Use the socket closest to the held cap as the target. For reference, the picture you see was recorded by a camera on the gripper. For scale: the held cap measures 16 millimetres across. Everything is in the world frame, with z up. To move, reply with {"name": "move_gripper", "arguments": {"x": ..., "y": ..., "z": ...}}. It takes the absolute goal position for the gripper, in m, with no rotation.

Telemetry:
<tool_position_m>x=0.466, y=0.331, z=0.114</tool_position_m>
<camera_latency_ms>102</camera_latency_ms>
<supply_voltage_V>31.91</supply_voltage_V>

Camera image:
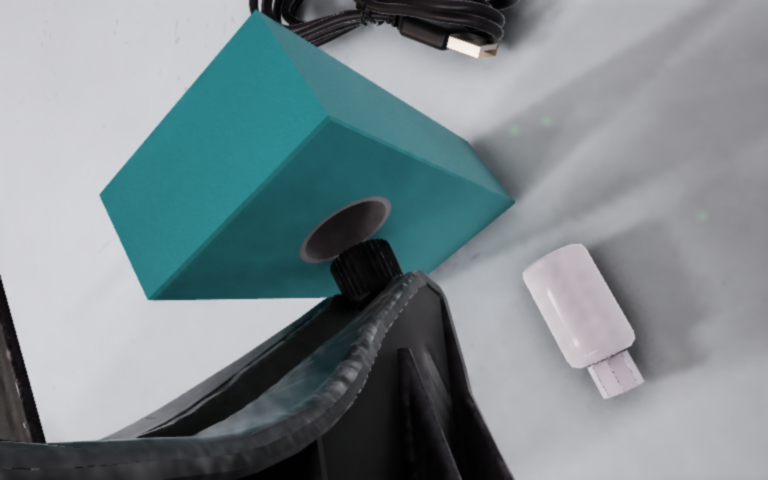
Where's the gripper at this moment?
x=0.466, y=0.331, z=0.114
